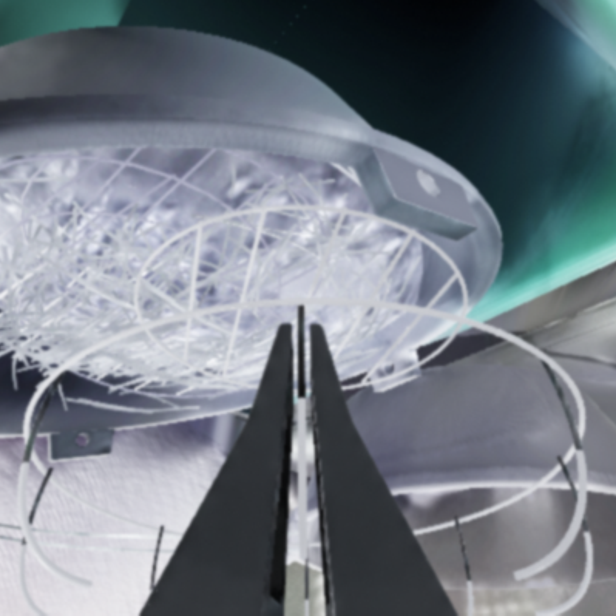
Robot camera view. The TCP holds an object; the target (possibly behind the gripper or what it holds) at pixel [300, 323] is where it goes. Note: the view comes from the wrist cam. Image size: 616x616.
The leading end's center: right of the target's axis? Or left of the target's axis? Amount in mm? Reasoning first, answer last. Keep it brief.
Leading end at (303, 463), target at (300, 323)
Gap along the axis ≈ 71.6 mm
Pushed straight on, it lands at (305, 331)
Its miss has a component of 5.5 px right
Scale that way ≈ 1.71 px/mm
Offset = 5.5 / 1.71 = 3.2 mm
Final answer: right, 3.2 mm
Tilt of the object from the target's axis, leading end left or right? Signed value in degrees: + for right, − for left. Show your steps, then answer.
Leading end at (303, 463)
50 mm back along its center line: (304, 596)
If it were straight, that would be at (302, 598)
The difference has a component of 2.6 px right
At about 2.49 px/mm, that's 2.6 / 2.49 = 1.0 mm
Its rear end leans asin(1.0 / 50) = 1° that way, so its leading end points left
Final answer: -1
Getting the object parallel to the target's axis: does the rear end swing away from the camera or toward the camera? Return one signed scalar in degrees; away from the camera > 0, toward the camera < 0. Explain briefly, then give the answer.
If it were straight, the object would be seen about 74° from end-on
It's seen about 69° from end-on
Its rear end leans 74 - 69 = 5° toward the camera, so its leading end points away from the camera
Final answer: +5
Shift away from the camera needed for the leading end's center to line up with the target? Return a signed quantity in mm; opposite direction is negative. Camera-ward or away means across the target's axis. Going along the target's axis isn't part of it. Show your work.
Leading end at (303, 463), target at (300, 323)
Gap along the axis ≈ 71.6 mm
Pushed straight on, it lands at (305, 331)
Its miss has a component of 7.3 px away from the camera
Scale that way ≈ 0.89 px/mm
Offset = 7.3 / 0.89 = 8.2 mm
Final answer: -8.2
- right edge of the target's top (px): (463, 326)
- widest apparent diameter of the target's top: 333 px
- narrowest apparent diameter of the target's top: 183 px
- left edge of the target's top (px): (136, 321)
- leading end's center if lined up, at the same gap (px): (297, 458)
